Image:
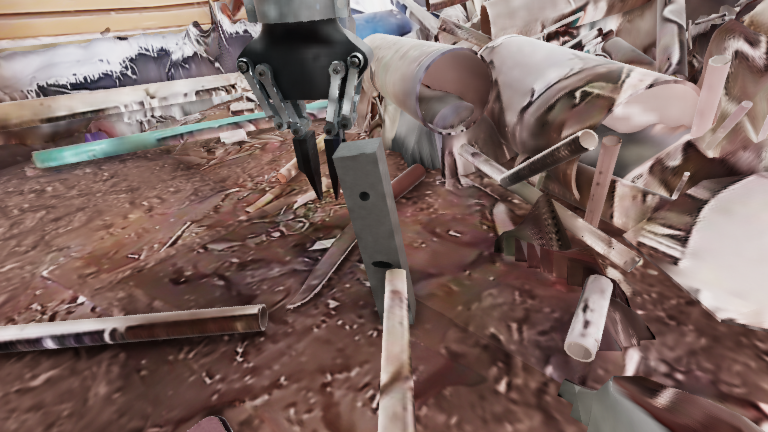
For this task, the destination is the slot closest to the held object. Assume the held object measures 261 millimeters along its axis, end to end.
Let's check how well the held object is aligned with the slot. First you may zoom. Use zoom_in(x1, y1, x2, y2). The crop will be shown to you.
zoom_in(350, 240, 460, 350)
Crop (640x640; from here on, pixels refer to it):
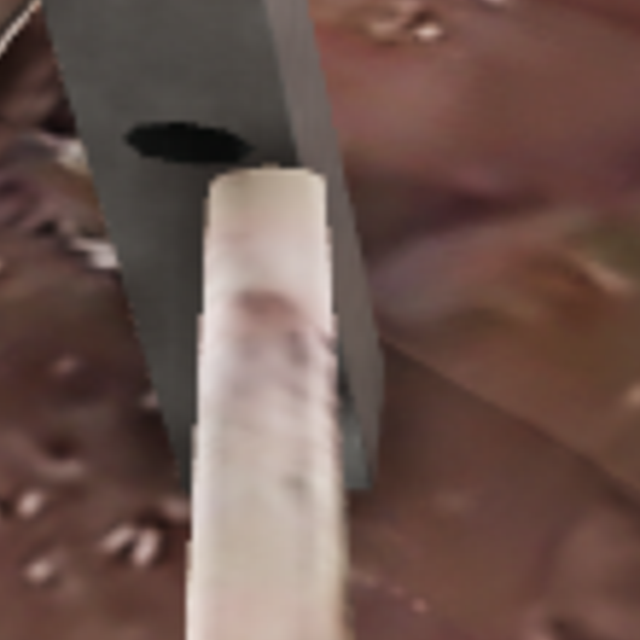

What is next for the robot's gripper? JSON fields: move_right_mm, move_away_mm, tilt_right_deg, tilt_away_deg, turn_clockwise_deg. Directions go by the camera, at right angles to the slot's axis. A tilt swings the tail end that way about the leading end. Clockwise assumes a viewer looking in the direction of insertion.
{"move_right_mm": -10.5, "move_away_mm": 4.2, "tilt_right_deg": -4, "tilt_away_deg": 17, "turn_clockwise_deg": 0}
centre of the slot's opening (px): [187, 144]
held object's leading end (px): [266, 182]
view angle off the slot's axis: 42.5 degrees
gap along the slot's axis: 8.7 mm
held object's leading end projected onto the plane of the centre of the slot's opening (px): [273, 135]
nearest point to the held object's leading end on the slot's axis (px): [177, 191]
